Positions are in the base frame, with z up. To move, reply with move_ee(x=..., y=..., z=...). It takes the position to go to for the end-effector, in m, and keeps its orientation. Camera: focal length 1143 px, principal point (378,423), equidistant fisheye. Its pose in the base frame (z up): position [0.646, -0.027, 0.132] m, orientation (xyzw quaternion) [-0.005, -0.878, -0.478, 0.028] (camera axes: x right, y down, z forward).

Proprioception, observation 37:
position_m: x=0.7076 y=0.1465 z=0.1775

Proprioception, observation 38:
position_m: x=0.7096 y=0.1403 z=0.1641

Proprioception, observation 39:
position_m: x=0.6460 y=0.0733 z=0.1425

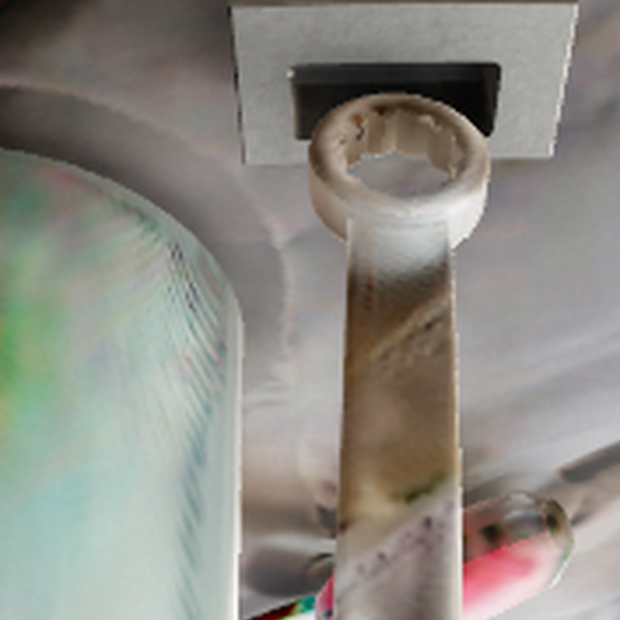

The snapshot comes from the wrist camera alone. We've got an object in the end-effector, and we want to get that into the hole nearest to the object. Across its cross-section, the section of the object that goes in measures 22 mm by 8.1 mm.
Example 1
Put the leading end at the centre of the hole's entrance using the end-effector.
move_ee(x=0.6461, y=0.0738, z=0.1395)
